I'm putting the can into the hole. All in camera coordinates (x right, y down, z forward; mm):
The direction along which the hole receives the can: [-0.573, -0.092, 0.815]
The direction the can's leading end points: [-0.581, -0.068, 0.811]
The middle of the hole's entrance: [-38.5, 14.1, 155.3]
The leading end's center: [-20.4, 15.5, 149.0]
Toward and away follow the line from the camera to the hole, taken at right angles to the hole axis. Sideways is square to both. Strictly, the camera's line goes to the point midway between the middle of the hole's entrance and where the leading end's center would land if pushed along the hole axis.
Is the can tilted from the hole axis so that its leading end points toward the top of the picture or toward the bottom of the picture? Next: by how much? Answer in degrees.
Down, 1°
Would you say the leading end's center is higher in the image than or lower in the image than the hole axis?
Higher
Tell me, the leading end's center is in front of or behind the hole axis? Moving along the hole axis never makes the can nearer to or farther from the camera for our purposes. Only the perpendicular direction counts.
Behind
